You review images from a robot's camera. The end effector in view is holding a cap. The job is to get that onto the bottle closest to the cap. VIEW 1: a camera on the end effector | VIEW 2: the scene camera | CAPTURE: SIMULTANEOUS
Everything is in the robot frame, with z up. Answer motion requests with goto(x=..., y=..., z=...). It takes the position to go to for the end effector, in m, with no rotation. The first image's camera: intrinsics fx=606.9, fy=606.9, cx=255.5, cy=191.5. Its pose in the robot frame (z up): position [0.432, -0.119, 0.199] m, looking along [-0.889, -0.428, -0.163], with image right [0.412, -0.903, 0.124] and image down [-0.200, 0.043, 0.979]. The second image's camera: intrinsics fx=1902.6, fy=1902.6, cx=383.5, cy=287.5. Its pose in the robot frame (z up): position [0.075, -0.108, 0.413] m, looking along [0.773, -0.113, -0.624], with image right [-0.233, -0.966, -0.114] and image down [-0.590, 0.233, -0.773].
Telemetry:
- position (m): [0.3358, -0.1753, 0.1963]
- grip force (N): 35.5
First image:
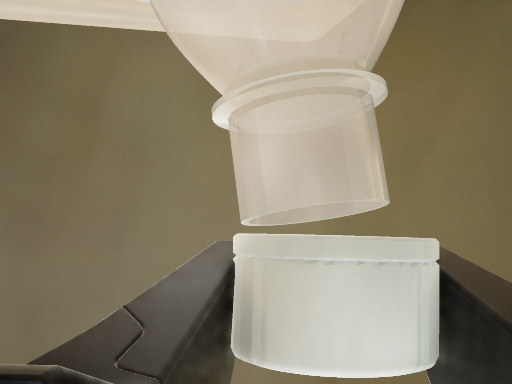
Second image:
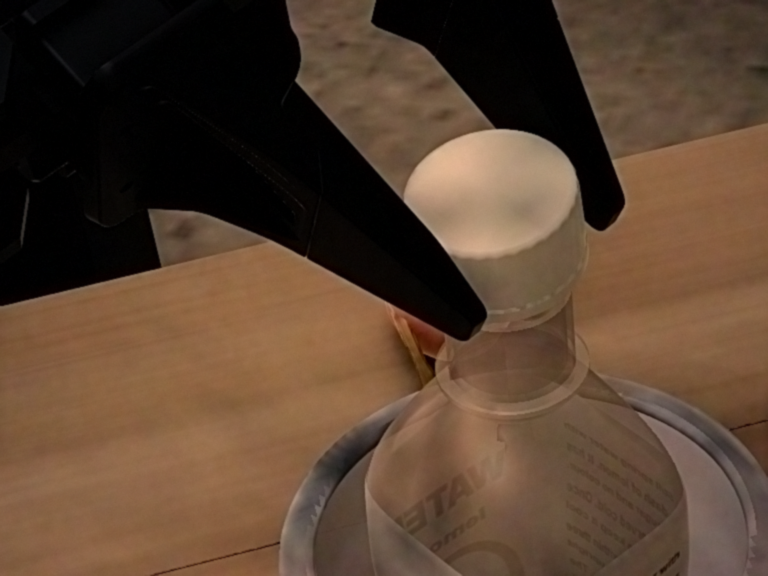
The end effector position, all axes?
[0.3358, -0.1753, 0.1963]

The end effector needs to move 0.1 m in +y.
goto(x=0.3358, y=-0.0753, z=0.1963)
